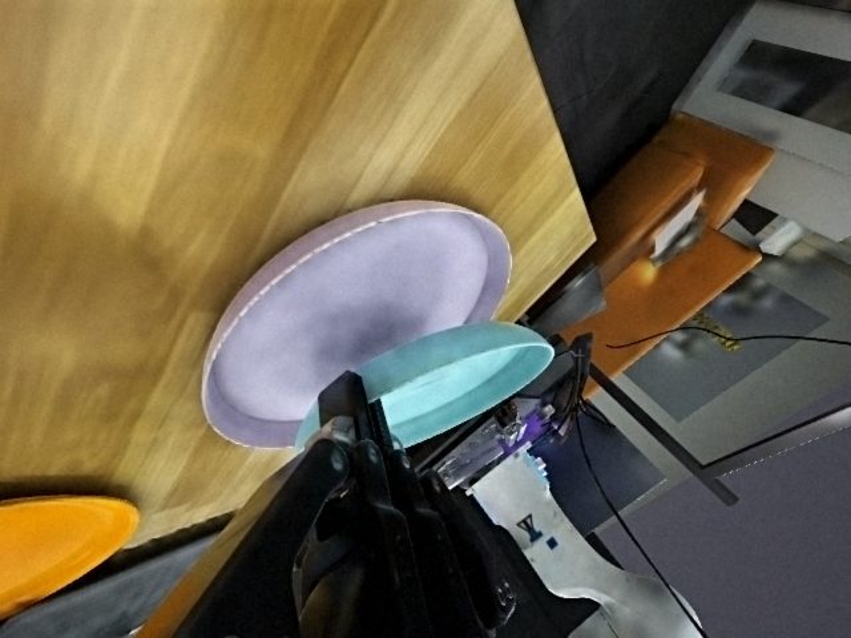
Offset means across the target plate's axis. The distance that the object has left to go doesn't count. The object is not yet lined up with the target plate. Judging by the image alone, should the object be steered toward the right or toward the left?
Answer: Toward the left
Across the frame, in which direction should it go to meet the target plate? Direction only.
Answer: left
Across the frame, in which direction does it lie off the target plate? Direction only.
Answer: right
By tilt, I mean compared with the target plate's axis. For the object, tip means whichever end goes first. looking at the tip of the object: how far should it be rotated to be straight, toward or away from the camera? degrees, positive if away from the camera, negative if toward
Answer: +2°
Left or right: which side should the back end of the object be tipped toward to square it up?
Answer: Right
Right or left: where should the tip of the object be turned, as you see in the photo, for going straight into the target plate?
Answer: left
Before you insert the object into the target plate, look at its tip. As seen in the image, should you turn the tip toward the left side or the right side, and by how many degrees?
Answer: The left side, 12 degrees
